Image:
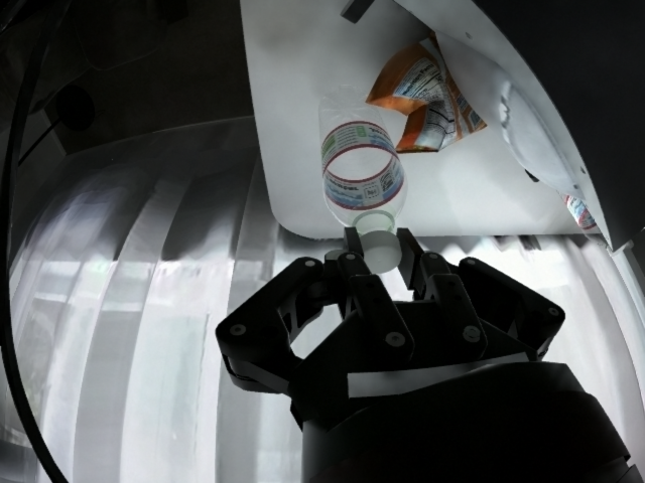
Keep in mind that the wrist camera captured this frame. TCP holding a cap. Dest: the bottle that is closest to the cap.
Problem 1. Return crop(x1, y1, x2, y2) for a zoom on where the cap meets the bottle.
crop(310, 180, 420, 290)
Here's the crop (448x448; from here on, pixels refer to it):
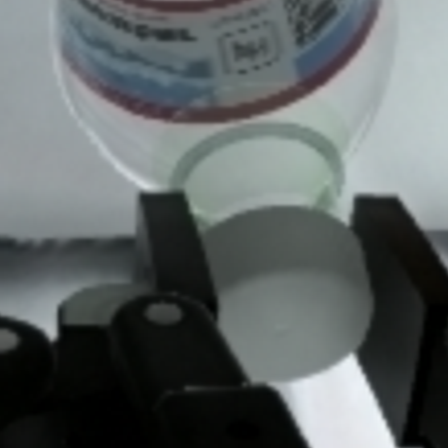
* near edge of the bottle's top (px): [246, 129]
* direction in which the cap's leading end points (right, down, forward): [0.00, -0.73, 0.68]
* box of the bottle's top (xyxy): [168, 128, 345, 244]
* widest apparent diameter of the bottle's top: 178 px
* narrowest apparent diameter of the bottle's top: 114 px
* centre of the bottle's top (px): [257, 189]
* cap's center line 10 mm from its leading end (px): [280, 324]
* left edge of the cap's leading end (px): [179, 288]

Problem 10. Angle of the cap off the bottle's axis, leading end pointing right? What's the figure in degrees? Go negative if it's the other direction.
0

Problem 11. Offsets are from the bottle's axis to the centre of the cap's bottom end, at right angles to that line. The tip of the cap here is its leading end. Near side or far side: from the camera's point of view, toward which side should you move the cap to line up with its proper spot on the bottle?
Far side

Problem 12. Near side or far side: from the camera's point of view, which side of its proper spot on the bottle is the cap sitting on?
Near side
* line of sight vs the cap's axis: 49°
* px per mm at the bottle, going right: 6.3

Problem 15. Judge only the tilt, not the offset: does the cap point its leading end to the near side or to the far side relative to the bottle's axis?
far side

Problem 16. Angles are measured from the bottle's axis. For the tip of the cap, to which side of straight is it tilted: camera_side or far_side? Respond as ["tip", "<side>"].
["tip", "far_side"]
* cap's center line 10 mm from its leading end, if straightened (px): [281, 328]
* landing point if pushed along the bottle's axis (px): [254, 180]
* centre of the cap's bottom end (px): [271, 272]
